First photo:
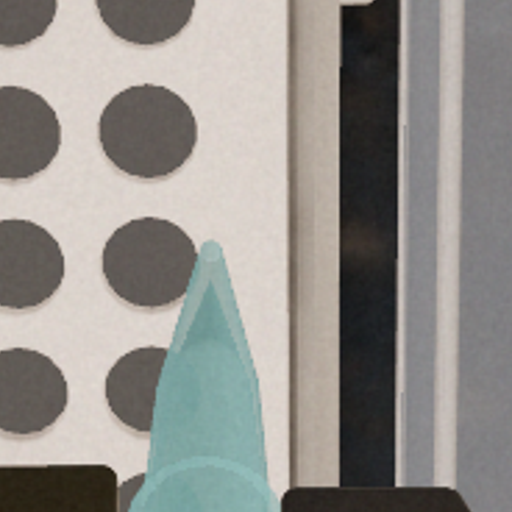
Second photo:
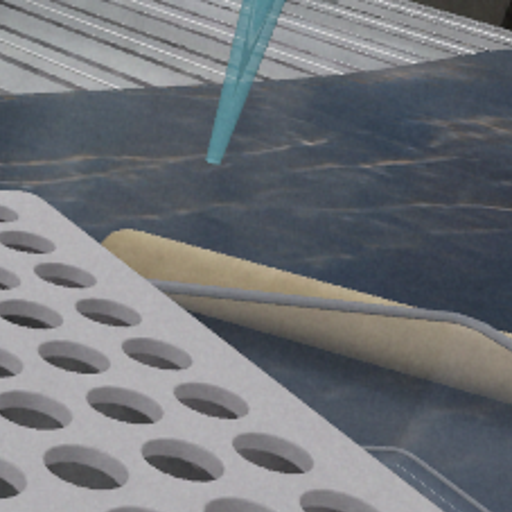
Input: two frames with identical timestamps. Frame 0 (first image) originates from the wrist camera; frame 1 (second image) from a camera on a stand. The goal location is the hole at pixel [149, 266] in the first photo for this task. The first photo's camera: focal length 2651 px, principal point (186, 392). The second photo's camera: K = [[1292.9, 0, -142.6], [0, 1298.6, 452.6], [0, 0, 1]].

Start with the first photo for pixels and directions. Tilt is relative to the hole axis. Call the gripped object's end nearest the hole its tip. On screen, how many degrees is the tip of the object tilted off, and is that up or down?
2°, up

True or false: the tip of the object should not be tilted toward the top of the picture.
True

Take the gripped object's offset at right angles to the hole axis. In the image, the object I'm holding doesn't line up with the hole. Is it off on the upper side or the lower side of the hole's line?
upper

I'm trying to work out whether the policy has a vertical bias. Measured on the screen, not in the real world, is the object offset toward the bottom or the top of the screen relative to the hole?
Top

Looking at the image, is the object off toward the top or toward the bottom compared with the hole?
It's off toward the top of the image.

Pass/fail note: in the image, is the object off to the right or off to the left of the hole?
Off to the right

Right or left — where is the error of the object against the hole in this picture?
Right

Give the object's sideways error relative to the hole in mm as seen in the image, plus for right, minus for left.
+5 mm
